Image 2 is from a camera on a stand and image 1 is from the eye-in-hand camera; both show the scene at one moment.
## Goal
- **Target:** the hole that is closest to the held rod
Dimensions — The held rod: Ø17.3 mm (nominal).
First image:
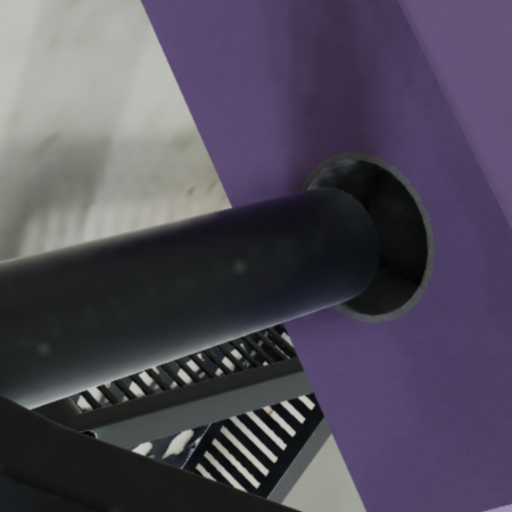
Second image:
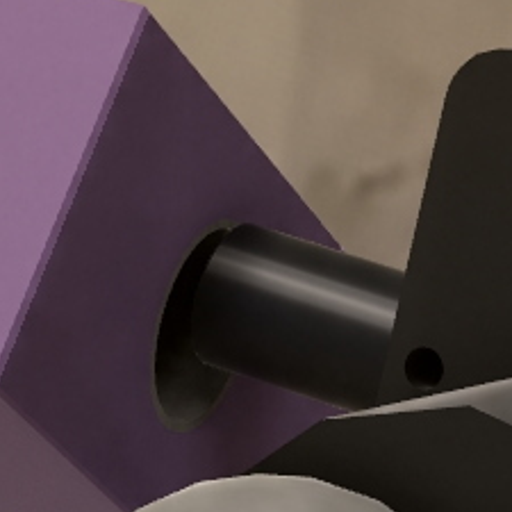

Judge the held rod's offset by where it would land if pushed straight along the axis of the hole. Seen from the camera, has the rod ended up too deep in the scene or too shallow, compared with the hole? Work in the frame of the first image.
Too deep
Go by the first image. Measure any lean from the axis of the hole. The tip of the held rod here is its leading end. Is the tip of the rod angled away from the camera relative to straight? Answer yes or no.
yes
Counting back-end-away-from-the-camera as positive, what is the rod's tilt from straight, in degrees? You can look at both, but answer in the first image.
-3 degrees
